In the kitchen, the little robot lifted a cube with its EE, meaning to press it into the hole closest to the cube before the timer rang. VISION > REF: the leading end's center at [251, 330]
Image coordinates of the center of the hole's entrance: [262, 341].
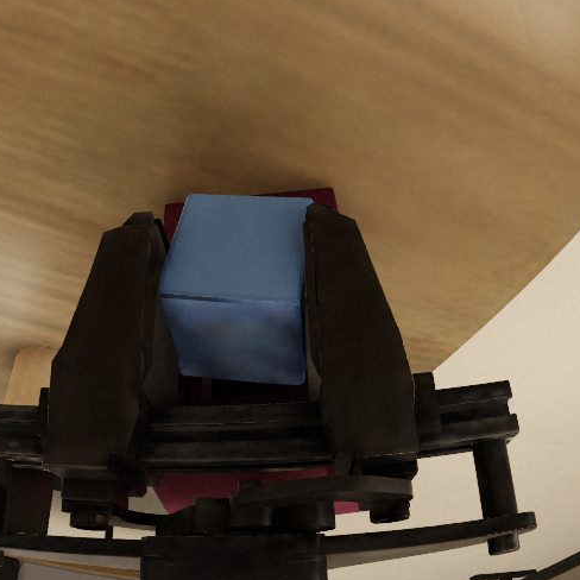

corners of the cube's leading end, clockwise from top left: [205, 280], [316, 286], [304, 387], [179, 377]
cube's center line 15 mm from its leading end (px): [244, 289]
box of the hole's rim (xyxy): [202, 288, 331, 399]
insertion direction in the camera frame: [0.09, 0.77, 0.63]
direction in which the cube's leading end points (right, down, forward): [0.10, 0.76, 0.64]
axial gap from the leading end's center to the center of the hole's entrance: 3.5 mm
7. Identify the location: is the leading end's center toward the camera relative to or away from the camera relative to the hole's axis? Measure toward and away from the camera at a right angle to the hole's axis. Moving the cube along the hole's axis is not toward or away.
away
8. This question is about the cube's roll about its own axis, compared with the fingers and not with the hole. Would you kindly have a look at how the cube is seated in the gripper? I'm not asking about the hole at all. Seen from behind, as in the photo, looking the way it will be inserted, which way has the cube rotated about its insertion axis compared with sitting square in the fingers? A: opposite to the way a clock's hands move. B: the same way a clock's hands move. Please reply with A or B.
B
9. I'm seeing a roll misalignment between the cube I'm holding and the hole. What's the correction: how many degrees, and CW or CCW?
11.7° CCW
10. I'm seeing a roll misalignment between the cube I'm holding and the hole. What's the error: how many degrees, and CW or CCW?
11.7° CW
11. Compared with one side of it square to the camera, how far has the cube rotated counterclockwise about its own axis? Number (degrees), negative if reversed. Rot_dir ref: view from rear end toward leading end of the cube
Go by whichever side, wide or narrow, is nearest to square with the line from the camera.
-16.8
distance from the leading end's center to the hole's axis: 2.6 mm
